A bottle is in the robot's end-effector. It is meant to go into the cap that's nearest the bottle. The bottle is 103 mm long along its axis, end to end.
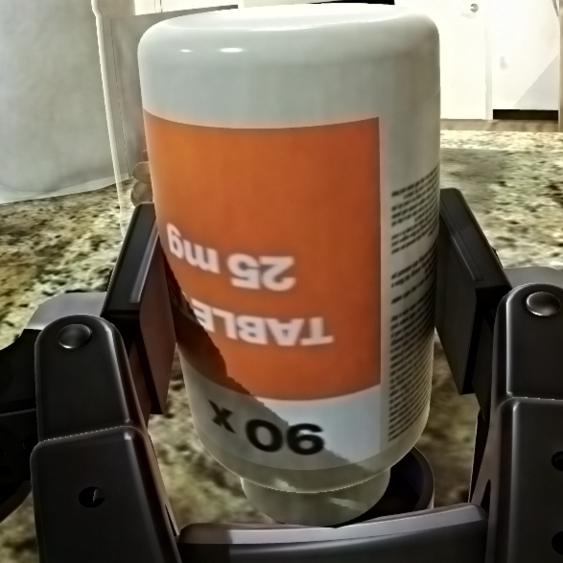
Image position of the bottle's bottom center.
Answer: (315, 470)

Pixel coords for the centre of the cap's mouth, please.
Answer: (349, 480)

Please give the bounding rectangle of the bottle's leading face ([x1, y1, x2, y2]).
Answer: [240, 422, 389, 527]

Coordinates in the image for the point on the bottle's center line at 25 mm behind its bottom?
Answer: (309, 394)

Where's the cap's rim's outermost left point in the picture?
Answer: (274, 484)

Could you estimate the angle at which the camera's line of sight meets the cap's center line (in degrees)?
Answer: 43

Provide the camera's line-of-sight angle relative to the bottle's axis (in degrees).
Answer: 42

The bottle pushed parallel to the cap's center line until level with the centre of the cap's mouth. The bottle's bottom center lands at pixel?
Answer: (316, 482)

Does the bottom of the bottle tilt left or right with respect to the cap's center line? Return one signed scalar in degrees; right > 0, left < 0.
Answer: -1

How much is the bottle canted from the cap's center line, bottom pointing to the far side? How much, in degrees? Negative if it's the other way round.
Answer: 2

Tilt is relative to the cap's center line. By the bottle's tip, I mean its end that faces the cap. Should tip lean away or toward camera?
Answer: toward
